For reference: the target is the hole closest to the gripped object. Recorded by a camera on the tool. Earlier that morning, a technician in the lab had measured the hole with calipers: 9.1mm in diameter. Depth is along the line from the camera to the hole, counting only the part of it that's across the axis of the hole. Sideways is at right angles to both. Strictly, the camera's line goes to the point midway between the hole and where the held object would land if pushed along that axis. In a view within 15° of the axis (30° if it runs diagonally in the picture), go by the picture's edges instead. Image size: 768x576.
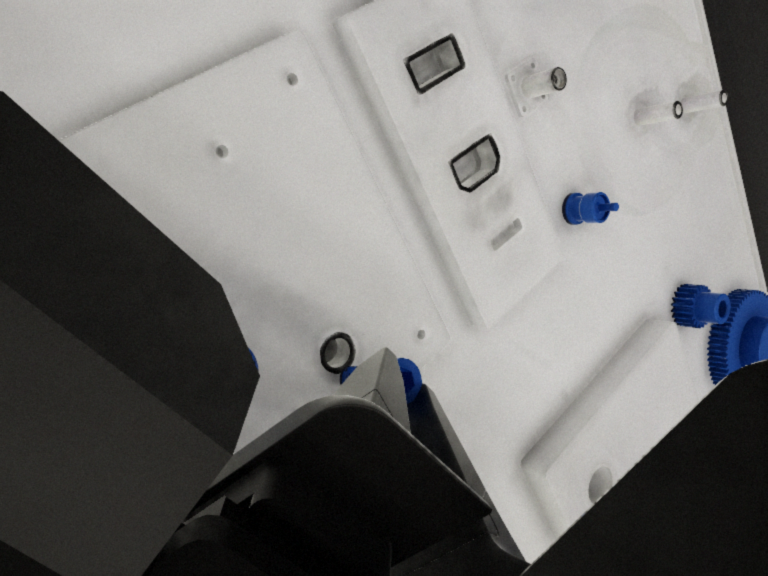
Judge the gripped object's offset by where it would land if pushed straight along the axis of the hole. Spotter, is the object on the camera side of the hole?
No
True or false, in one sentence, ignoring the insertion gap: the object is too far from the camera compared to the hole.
True, it is too far from the camera.
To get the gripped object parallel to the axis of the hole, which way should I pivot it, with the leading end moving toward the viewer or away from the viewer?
Toward
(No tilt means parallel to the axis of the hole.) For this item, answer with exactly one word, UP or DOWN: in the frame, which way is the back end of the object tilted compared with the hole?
UP
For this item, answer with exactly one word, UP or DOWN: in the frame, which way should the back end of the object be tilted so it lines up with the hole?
DOWN
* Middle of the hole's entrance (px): (338, 353)
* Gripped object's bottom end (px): (350, 379)
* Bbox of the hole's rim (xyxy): [324, 338, 351, 367]
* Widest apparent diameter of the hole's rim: 30 px
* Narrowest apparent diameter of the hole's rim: 25 px
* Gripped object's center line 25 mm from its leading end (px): (397, 381)
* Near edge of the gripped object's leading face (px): (339, 375)
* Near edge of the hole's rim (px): (325, 348)
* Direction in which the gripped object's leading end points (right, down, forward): [-0.55, 0.11, 0.83]
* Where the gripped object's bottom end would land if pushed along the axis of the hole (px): (343, 376)
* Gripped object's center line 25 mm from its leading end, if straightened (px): (398, 398)
